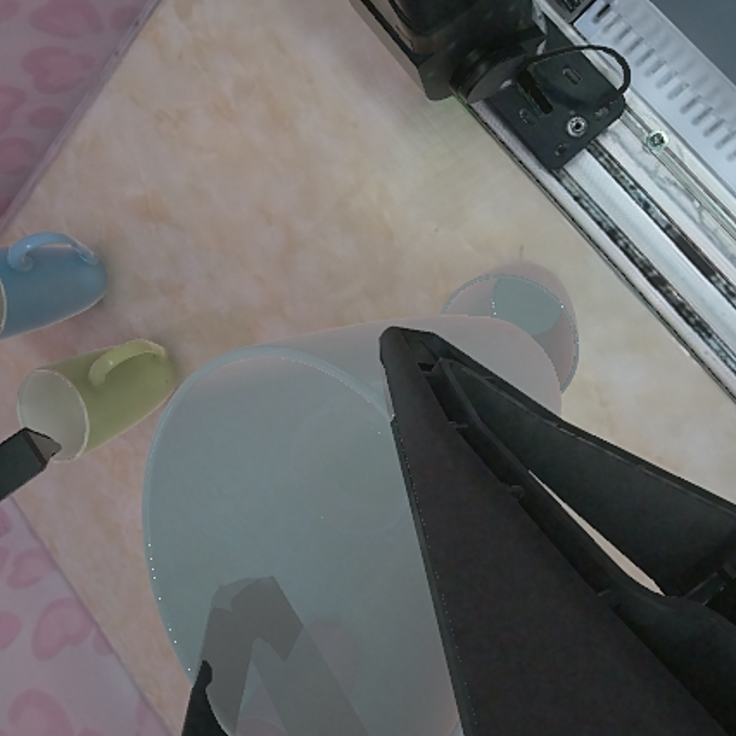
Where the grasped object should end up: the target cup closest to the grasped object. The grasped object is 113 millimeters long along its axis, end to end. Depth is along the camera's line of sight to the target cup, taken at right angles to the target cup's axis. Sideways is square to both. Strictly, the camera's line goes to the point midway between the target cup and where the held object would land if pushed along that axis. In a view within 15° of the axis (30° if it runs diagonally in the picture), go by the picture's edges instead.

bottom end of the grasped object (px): (487, 389)
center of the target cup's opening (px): (503, 345)
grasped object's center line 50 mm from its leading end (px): (430, 437)
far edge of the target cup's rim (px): (475, 401)
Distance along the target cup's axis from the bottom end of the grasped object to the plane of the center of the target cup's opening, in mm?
Hard to tell at this size: probably 74 to 103 mm. A closer look would settle it.
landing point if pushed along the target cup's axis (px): (515, 330)
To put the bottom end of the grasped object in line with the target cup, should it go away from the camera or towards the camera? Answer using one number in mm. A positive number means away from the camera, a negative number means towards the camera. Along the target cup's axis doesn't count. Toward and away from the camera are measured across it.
10.8
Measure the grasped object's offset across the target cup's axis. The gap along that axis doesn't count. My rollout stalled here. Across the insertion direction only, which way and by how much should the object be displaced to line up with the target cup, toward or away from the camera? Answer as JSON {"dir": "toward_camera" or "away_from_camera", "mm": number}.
{"dir": "away_from_camera", "mm": 10.8}
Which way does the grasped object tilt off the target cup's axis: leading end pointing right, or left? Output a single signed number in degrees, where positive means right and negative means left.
10.0
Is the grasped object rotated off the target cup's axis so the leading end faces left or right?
right
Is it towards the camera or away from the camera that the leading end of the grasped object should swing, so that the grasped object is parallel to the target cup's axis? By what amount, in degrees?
towards, 1.7°
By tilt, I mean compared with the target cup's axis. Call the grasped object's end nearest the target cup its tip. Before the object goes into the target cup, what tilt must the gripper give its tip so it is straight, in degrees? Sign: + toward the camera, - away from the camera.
+1.7°
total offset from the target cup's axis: 11.1 mm
